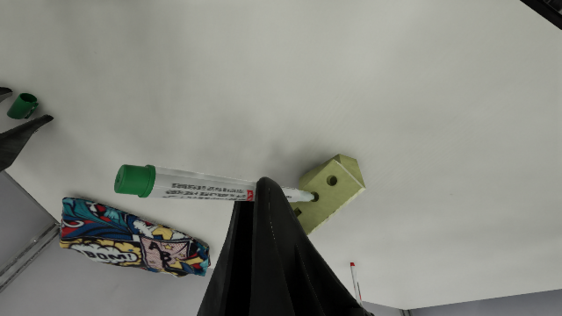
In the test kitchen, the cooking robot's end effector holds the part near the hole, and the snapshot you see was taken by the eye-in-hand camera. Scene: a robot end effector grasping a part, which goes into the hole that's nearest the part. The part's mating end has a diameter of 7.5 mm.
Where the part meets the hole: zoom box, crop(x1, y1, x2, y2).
crop(250, 150, 350, 250)
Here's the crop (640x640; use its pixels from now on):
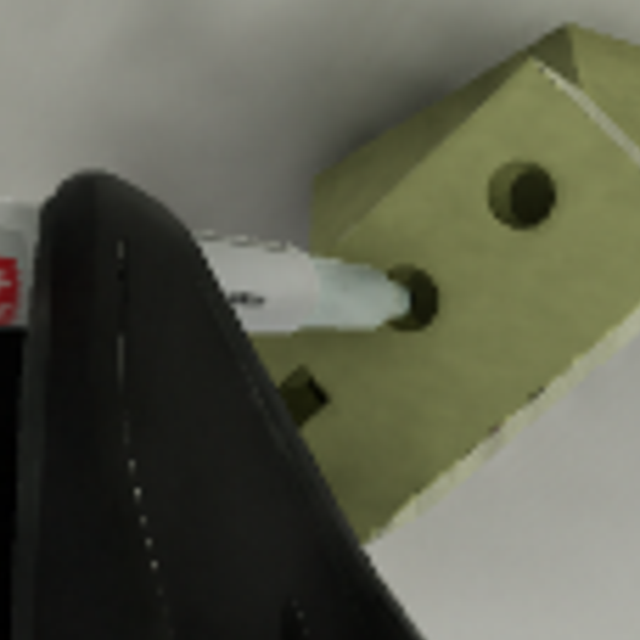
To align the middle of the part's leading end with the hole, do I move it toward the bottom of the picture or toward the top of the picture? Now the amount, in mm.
Up, 0.3 mm
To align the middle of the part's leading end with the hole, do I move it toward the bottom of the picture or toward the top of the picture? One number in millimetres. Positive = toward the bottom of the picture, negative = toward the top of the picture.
-0.3
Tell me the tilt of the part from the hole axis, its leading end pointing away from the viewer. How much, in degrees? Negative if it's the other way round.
-6.0
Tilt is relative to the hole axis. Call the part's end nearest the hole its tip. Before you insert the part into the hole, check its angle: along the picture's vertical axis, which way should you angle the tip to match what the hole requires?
Up
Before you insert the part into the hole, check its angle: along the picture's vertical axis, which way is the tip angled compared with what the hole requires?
Down
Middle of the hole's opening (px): (406, 298)
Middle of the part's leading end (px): (408, 301)
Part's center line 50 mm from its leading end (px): (198, 280)
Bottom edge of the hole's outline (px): (410, 332)
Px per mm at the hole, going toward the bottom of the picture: 7.3
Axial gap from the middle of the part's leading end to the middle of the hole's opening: 0.7 mm
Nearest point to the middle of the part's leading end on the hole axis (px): (405, 298)
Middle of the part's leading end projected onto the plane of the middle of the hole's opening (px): (410, 300)
